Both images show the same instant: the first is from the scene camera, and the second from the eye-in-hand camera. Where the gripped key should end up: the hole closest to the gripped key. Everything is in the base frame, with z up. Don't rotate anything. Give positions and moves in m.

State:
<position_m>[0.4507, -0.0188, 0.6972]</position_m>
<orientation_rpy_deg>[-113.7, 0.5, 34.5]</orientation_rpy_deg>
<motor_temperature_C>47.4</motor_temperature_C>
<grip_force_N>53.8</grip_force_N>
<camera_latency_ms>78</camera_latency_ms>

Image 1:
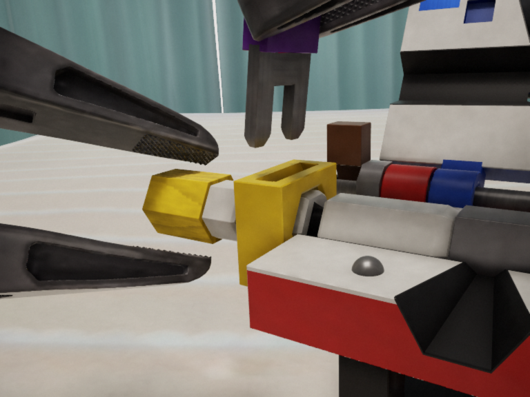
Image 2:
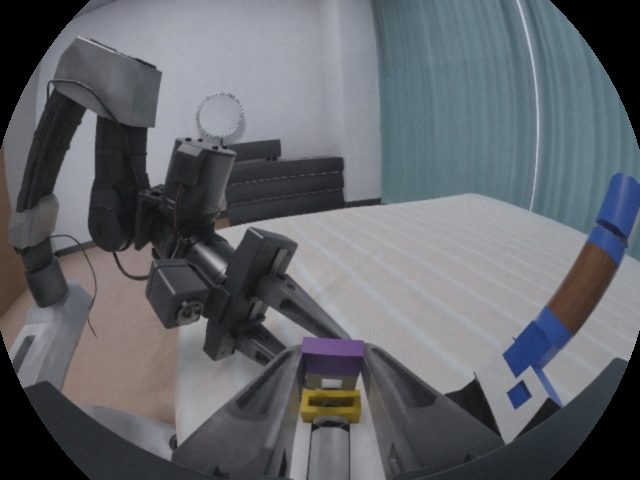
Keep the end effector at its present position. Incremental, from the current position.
[0.0000, 0.0000, 0.0000]

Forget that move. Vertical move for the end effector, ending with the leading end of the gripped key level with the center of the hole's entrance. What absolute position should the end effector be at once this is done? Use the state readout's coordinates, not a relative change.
[0.4507, -0.0188, 0.6893]
